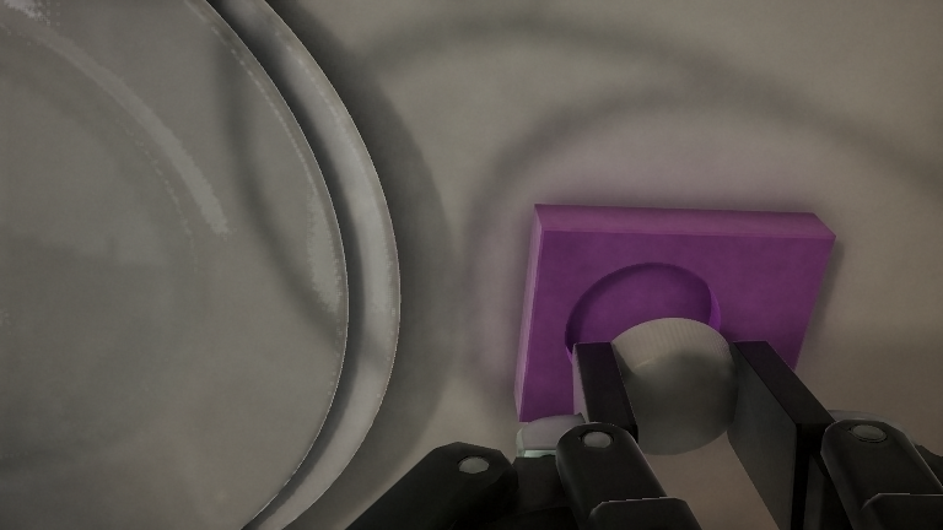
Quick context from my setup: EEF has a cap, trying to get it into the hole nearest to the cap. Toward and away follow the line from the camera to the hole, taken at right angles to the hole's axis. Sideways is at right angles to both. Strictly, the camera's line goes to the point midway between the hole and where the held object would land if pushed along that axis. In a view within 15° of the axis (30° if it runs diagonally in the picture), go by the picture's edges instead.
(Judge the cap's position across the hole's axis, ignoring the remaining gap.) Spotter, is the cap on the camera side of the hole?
No
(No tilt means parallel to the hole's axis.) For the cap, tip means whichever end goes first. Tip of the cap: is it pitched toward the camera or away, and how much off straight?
Toward, 3°
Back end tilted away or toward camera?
away
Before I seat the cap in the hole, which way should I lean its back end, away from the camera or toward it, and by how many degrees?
Toward the camera, by 3 degrees.
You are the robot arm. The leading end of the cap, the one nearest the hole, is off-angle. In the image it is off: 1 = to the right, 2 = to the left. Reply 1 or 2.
1
